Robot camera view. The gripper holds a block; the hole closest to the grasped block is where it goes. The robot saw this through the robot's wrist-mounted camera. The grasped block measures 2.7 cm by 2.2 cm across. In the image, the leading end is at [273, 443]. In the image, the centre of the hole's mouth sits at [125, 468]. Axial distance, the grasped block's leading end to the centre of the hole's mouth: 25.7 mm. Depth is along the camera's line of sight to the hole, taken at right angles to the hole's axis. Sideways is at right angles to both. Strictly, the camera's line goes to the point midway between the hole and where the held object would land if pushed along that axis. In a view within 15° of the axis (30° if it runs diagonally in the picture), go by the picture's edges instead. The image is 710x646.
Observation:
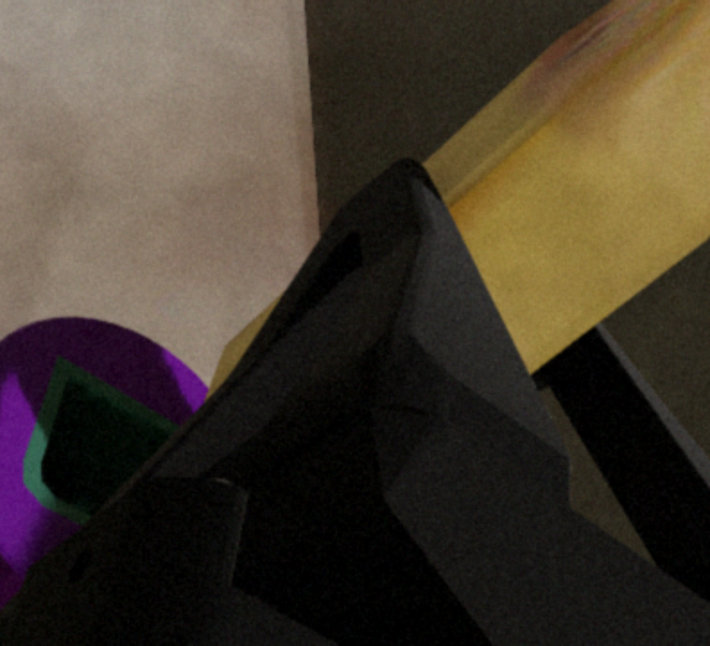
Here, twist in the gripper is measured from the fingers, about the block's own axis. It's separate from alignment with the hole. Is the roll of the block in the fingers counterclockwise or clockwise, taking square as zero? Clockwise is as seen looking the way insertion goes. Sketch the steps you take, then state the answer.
Across its leading end, its midline runs from [205, 391] to [338, 493]
Square in the fingers, that would run from [203, 399] to [339, 484]
So it's rolled about 8° clockwise
So: clockwise
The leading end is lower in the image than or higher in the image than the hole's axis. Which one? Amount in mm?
10.3 mm lower
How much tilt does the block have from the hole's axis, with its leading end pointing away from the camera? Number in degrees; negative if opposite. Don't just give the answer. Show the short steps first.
If it were straight, the block would be seen about 49° from end-on
It's seen about 55° from end-on
Its back end leans 55 - 49 = 6° farther from the camera, so its leading end points closer to the camera
So: -6
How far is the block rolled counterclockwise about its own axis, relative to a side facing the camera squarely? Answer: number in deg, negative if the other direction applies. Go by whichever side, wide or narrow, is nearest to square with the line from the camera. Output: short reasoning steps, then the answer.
Across its leading end, its midline runs from [205, 391] to [338, 493]
Square to the camera, that would run from [217, 375] to [329, 510]
So it's rolled about 22° counterclockwise
So: 22
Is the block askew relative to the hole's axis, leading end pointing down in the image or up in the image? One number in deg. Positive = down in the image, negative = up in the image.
5
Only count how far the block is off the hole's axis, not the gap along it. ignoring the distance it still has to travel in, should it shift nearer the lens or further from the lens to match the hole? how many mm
nearer the lens, 3.7 mm
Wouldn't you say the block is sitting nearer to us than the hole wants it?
No
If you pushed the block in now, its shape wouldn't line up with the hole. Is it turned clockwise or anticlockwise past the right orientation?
It's turned clockwise past it.
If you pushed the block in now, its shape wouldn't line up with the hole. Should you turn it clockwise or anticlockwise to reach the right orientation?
Turn it anticlockwise.
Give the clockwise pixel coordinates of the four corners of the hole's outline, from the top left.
[69, 373], [204, 452], [181, 564], [33, 486]
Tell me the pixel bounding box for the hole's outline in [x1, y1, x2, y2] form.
[33, 373, 204, 564]
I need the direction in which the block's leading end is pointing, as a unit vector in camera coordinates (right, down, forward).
[-0.67, 0.58, 0.47]
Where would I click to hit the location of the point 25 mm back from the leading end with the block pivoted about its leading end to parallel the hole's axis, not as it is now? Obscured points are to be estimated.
[384, 368]
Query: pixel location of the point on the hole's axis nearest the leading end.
[221, 397]
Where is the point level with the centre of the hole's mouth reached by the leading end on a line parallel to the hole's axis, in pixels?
[174, 509]
